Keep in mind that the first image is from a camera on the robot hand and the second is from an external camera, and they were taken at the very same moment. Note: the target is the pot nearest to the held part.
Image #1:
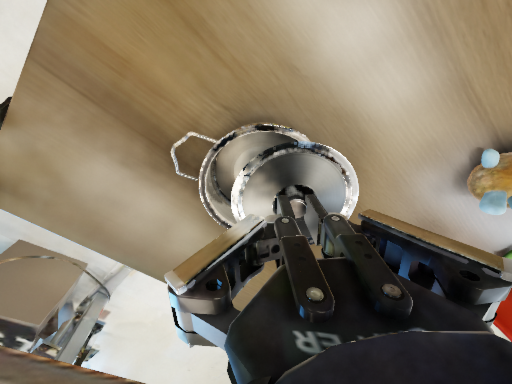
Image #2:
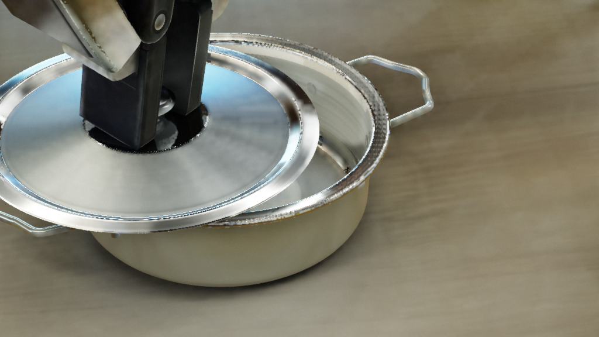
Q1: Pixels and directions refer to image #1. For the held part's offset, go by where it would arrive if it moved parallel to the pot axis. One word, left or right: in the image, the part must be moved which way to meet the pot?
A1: left
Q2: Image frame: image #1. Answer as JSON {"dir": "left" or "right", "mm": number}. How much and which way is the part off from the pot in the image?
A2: {"dir": "right", "mm": 20.4}
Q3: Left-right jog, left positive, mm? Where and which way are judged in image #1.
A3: 20.4 mm
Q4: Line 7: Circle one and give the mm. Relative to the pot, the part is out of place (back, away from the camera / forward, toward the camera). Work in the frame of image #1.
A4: Back, away from the camera, 15.0 mm
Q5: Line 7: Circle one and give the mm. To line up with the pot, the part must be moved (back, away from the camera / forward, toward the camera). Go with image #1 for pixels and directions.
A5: Forward, toward the camera, 15.0 mm
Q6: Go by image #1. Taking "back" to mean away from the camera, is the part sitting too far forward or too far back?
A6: too far back
